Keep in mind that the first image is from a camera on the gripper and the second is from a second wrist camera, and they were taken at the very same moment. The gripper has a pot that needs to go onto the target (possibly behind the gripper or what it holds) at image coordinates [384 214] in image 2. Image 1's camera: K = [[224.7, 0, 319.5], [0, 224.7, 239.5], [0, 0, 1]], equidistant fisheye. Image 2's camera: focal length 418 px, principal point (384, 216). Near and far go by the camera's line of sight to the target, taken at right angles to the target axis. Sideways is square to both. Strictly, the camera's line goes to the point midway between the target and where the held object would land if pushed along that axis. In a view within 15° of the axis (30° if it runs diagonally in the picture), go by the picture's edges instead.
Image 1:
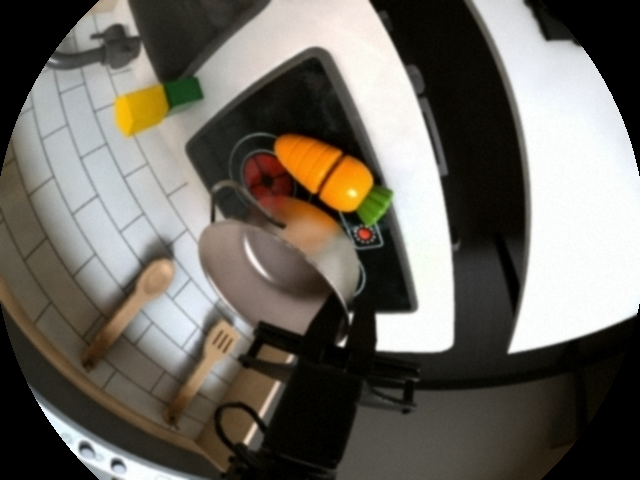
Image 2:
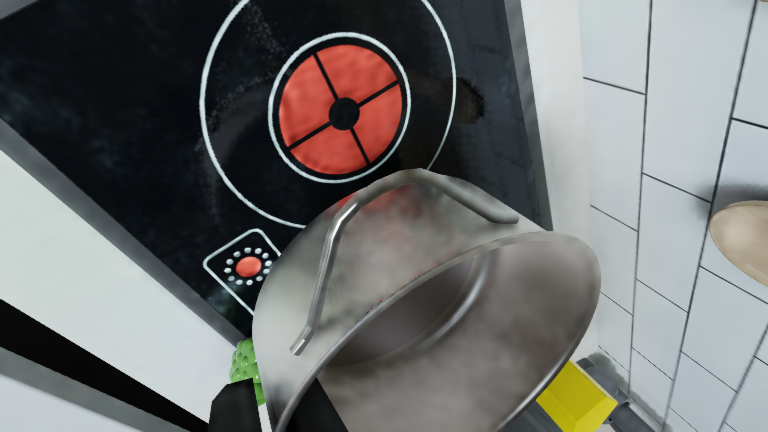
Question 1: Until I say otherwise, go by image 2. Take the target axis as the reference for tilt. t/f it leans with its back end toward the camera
false
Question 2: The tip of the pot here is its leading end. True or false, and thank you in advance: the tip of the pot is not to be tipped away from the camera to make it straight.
False
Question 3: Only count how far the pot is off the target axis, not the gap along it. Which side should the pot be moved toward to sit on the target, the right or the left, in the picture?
right
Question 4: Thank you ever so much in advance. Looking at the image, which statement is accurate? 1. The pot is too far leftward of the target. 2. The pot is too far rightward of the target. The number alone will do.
1
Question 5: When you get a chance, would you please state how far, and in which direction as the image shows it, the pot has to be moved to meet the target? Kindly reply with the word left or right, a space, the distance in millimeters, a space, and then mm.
right 20.4 mm
